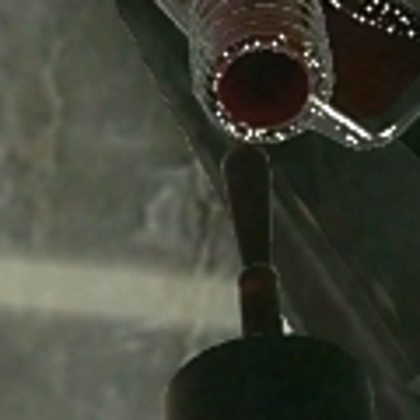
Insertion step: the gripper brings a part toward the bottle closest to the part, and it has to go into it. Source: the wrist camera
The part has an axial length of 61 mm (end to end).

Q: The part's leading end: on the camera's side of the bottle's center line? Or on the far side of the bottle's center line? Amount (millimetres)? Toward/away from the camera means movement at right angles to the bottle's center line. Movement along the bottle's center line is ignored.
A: 0.2 mm to the far side
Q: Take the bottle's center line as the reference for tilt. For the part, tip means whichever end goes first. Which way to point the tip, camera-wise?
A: Away from the camera.
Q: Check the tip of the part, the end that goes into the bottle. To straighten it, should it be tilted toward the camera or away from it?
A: Away from it
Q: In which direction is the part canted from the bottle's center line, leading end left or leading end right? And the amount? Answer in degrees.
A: 1.0° left
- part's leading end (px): (245, 156)
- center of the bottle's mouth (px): (264, 89)
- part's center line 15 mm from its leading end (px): (257, 296)
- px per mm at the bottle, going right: 12.0
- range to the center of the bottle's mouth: 17.1 cm
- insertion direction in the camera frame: [-0.06, -0.66, 0.75]
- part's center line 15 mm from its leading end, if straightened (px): (251, 270)
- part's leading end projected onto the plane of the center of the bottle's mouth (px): (241, 92)
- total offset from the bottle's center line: 1.9 mm
